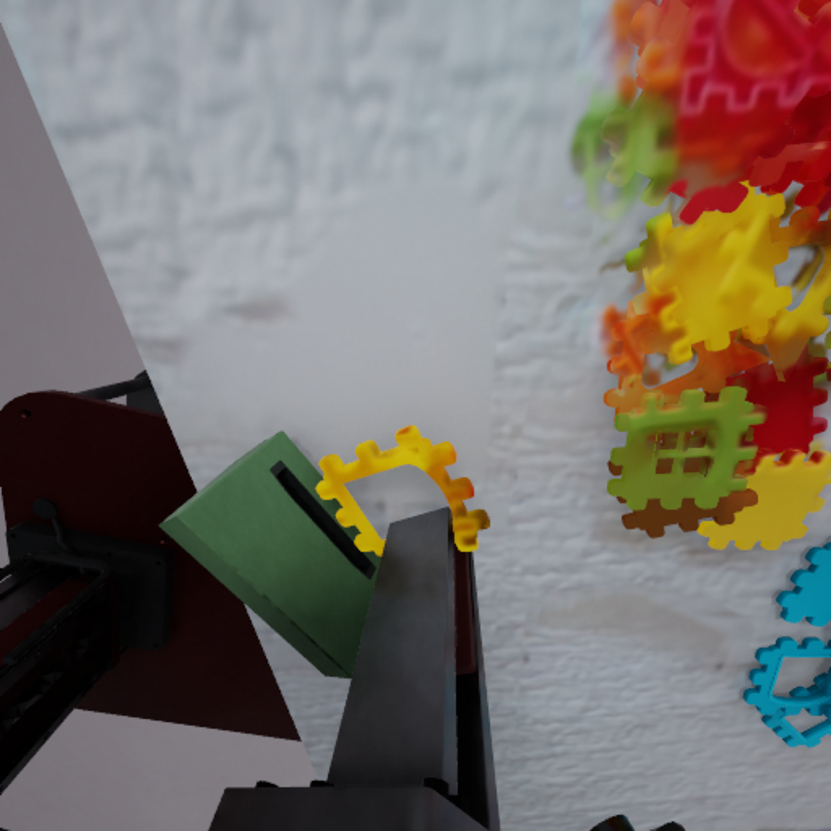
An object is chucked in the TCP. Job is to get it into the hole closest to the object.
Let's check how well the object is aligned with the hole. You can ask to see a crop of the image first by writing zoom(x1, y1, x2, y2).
zoom(190, 360, 530, 700)
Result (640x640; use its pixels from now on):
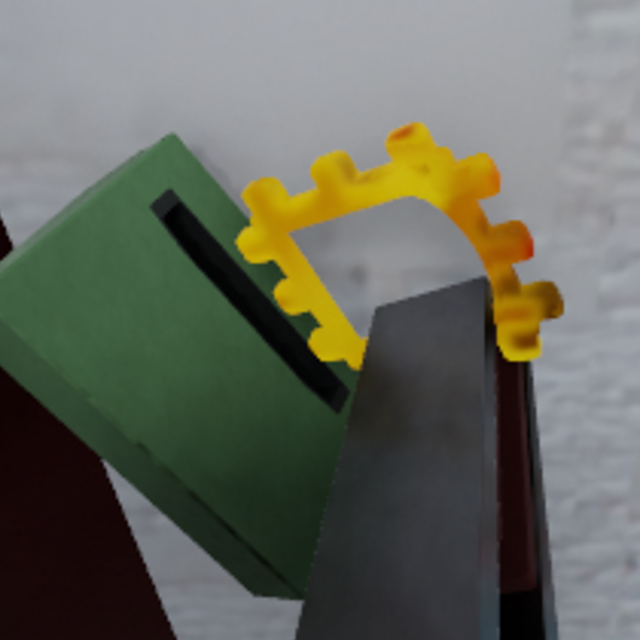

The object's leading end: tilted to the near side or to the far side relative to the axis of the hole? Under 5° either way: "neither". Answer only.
near side

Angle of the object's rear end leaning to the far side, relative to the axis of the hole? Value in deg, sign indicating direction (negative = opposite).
12

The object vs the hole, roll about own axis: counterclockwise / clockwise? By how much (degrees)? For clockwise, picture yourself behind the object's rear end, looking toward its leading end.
1° counterclockwise

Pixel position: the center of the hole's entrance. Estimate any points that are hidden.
(256, 308)

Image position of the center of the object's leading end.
(281, 299)

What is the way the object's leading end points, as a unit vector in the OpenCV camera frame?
[-0.88, 0.32, 0.36]

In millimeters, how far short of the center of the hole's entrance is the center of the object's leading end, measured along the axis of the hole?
9 mm

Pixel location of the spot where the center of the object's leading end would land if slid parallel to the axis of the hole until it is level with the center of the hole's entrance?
(255, 307)

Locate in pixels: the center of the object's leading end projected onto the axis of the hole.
(282, 301)
